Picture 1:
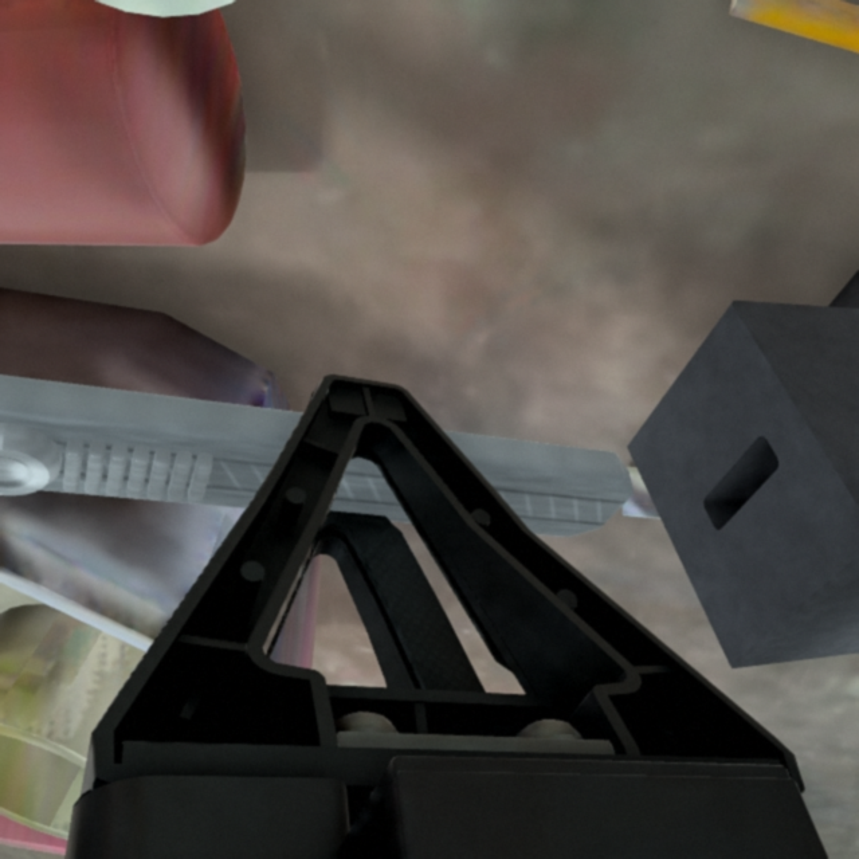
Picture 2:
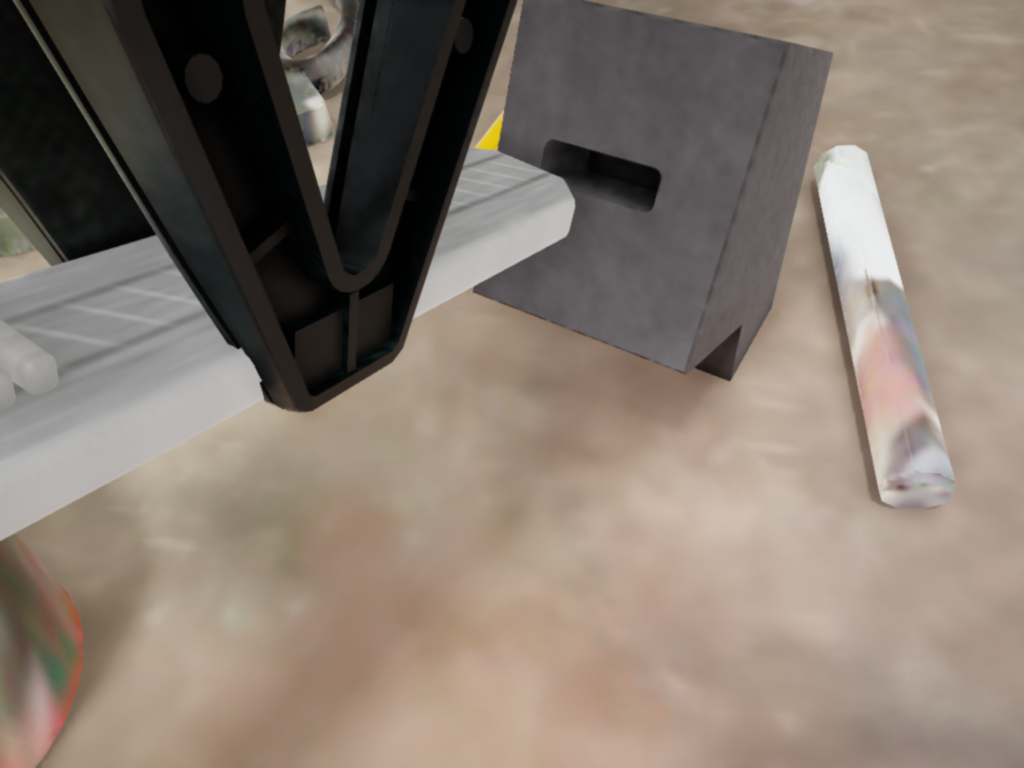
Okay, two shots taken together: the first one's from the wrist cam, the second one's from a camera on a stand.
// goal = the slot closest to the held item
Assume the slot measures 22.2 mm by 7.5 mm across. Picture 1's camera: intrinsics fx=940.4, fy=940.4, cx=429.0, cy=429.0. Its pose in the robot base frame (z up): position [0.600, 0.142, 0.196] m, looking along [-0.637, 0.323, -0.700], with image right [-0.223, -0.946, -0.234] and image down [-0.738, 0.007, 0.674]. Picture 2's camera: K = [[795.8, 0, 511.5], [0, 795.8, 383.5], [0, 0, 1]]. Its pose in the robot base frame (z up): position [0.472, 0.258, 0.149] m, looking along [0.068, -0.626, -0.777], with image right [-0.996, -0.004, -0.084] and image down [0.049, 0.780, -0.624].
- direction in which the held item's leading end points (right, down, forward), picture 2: [0.54, -0.40, 0.74]
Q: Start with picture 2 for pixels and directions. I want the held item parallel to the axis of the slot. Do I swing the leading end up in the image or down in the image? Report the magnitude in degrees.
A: down, 6 degrees
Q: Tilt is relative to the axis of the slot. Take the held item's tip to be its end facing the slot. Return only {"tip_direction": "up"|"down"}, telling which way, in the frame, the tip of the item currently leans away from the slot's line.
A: {"tip_direction": "up"}
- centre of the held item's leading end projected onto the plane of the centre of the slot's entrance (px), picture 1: (739, 494)
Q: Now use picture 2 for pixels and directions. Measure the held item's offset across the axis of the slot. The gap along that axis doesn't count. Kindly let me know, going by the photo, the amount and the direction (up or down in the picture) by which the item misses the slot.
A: Up, 0.9 mm
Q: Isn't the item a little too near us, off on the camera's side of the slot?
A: Yes
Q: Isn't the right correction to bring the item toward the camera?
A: No
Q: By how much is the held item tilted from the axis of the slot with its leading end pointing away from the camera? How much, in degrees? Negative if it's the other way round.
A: -5
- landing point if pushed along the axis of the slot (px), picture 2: (606, 168)
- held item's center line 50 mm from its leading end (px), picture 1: (345, 468)
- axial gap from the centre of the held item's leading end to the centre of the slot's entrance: 28.1 mm
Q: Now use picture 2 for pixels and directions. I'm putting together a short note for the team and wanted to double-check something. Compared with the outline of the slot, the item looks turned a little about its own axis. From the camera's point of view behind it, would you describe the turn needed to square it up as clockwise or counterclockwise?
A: Counterclockwise
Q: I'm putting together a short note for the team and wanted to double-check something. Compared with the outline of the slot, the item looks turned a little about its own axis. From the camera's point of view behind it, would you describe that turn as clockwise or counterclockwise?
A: Clockwise
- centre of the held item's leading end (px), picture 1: (615, 498)
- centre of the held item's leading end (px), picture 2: (527, 183)
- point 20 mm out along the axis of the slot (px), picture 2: (543, 186)
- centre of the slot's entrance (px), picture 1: (739, 484)
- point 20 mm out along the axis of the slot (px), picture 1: (652, 486)
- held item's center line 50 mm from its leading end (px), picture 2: (249, 294)
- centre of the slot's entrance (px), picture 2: (597, 175)
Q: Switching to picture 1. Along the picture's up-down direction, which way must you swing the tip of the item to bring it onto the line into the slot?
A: Upward
